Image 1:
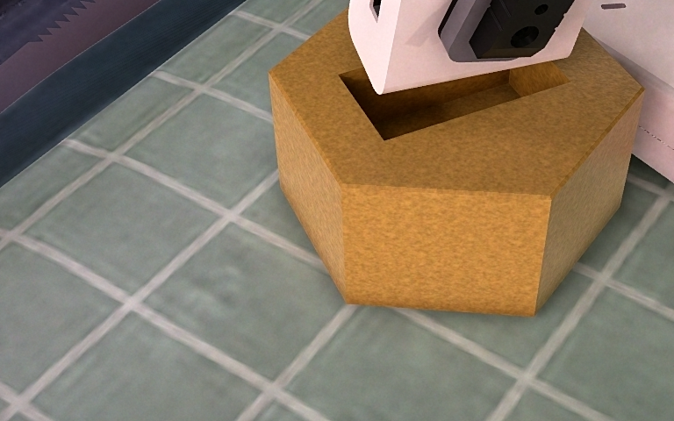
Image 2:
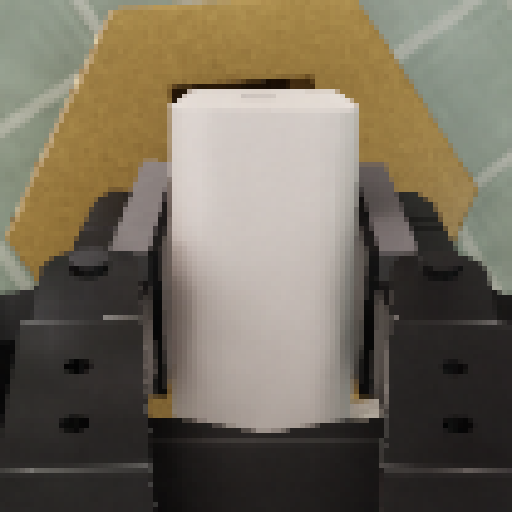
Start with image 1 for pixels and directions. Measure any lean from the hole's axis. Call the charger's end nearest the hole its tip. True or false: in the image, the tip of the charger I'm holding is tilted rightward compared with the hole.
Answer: False

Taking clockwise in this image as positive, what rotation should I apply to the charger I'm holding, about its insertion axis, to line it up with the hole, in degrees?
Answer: -4°

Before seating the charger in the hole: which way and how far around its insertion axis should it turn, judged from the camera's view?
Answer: counterclockwise 4°

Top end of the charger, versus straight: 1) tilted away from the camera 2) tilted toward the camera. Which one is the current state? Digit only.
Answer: 2

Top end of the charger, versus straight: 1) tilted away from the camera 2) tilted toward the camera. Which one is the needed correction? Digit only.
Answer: 1

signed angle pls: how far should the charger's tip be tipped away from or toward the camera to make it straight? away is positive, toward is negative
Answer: -9°
